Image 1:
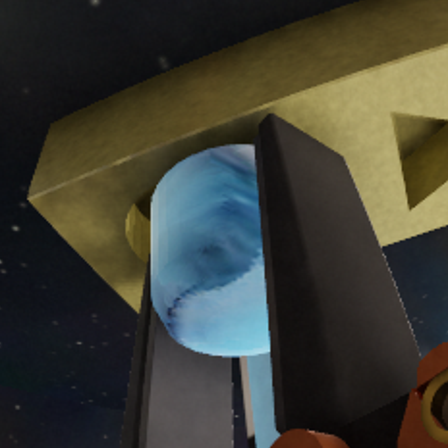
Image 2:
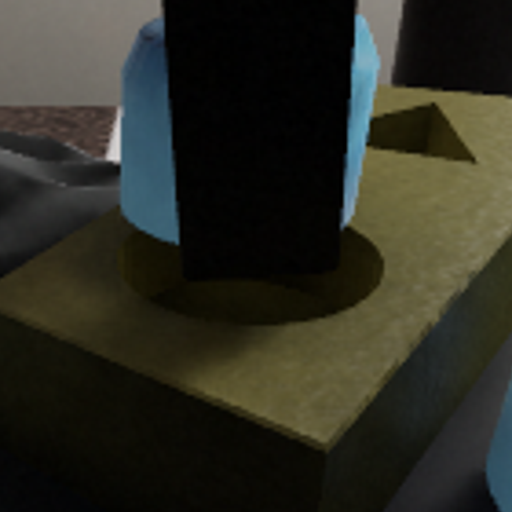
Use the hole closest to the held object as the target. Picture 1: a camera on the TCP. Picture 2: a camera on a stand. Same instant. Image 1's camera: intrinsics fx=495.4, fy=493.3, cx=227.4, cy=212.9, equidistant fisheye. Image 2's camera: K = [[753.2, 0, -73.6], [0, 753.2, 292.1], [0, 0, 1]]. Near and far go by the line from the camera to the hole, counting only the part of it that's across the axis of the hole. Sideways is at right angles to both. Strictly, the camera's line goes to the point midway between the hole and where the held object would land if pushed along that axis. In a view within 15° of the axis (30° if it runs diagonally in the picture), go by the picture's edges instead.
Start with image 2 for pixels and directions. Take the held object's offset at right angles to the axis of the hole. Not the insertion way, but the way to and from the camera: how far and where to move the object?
13.6 mm closer to the camera
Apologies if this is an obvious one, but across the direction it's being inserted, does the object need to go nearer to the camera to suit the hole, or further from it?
nearer
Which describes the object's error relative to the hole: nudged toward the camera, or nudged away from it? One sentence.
It's nudged away from the camera.
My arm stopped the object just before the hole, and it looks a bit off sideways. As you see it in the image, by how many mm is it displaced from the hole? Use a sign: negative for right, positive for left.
+2.4 mm
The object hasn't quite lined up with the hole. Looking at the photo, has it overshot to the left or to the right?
It has overshot to the left.
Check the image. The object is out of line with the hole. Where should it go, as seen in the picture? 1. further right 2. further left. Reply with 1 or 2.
1
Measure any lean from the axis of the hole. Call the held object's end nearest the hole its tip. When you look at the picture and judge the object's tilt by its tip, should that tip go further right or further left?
The tip should go further right.
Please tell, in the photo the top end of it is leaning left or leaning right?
right
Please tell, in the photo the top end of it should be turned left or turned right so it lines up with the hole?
left
